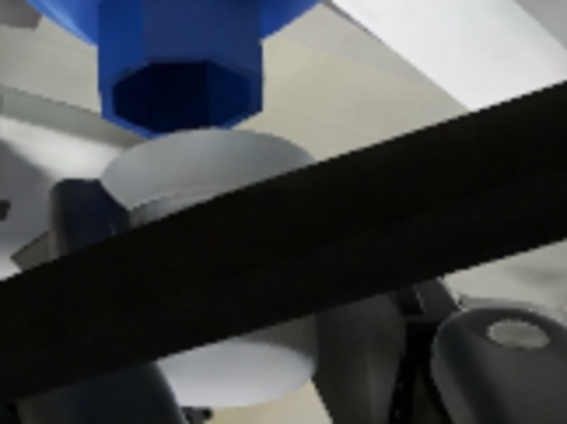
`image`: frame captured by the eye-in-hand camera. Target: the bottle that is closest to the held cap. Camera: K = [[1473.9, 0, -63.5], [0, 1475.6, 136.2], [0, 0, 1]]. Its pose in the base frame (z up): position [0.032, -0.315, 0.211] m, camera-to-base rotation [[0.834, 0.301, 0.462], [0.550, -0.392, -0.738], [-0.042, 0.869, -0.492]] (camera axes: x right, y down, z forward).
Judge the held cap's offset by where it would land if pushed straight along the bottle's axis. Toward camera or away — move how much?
2 mm toward the camera.

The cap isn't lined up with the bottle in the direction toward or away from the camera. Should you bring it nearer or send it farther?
Nearer

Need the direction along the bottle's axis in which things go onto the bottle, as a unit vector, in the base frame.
[0.00, 0.00, -1.00]

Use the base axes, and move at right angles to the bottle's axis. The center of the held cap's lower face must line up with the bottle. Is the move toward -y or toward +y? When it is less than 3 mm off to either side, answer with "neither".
neither

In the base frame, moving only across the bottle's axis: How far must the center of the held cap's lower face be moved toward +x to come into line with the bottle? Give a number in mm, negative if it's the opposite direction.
-3

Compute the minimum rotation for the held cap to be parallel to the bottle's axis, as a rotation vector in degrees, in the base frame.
[2, -1, 0]

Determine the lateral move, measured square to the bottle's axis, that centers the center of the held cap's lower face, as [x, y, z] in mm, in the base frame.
[-3.2, -0.5, 0.0]

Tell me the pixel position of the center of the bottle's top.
(181, 98)

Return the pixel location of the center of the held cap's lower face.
(208, 182)

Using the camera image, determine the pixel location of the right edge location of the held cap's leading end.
(323, 173)

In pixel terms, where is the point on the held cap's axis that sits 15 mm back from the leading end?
(220, 304)

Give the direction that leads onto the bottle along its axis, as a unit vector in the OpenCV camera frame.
[0.04, -0.87, 0.49]

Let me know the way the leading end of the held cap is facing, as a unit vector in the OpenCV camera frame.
[0.01, -0.86, 0.51]

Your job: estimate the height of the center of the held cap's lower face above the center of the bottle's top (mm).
10 mm

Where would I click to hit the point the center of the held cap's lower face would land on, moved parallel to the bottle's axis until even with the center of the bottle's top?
(204, 105)
